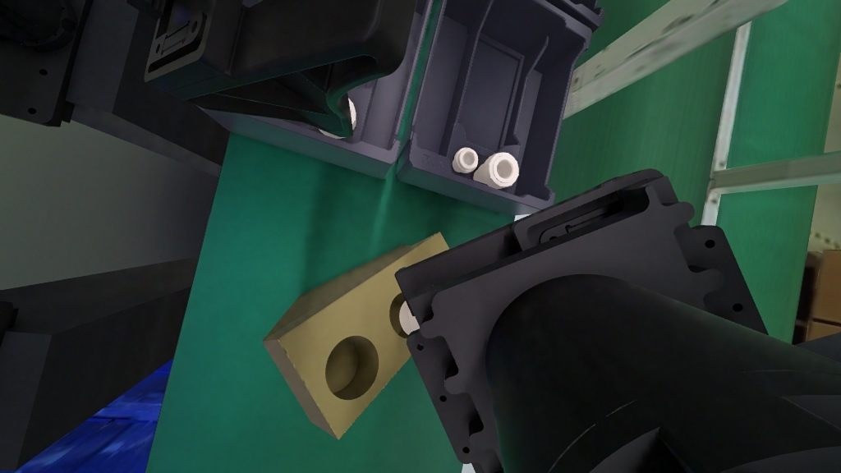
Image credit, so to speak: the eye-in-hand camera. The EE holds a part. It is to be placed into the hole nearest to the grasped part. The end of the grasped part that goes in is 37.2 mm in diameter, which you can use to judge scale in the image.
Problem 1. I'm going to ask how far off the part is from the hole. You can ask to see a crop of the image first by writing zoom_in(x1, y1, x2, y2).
zoom_in(350, 270, 450, 370)
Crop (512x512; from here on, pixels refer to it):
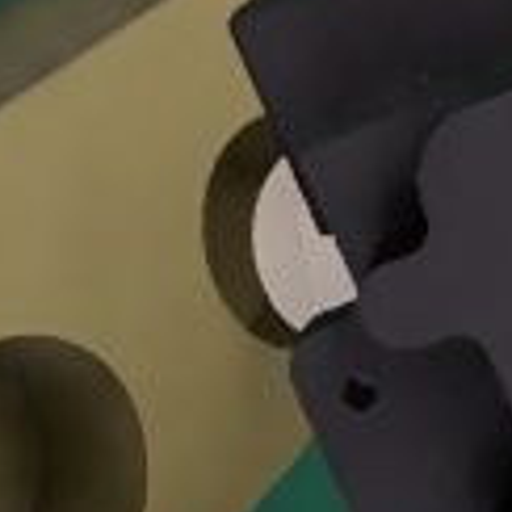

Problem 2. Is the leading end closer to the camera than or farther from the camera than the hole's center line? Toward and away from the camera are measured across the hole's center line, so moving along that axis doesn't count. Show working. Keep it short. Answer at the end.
Leading end at x=326, y=239, hole at x=300, y=225
Gap along the axis ≈ 9.1 mm
Pushed straight in, it lands at x=292, y=244
Its miss has a component of 10.2 px closer to the camera
Scale that way ≈ 4.82 px/mm
Offset = 10.2 / 4.82 = 2.1 mm
=> Closer
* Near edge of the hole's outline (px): x=202, y=240
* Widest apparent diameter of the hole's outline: 242 px
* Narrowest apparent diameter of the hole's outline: 185 px
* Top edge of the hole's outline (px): x=285, y=108
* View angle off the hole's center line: 37 deg
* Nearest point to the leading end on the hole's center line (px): x=333, y=220
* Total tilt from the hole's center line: 1 deg
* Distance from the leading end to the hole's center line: 3.5 mm
